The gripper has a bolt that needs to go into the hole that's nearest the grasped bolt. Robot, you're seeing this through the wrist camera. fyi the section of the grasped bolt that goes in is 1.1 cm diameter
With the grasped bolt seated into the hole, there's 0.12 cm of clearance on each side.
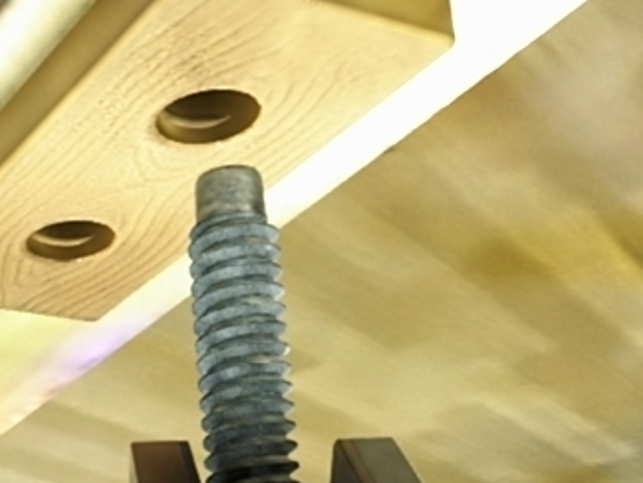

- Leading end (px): [227, 176]
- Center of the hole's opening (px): [208, 119]
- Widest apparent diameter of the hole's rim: 106 px
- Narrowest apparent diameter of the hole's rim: 54 px
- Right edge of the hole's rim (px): [261, 110]
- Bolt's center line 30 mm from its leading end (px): [247, 410]
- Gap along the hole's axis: 11.4 mm
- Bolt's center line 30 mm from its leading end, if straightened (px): [254, 405]
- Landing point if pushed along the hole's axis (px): [218, 94]
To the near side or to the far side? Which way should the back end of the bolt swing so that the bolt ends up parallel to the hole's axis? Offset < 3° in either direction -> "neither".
Near side
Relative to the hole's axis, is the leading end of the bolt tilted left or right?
Right
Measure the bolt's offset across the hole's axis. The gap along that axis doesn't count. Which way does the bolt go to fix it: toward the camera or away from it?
Away from the camera, 5.5 mm.
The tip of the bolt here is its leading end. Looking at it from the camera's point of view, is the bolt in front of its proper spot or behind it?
front
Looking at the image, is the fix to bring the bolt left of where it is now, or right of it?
The fix is to bring it left.
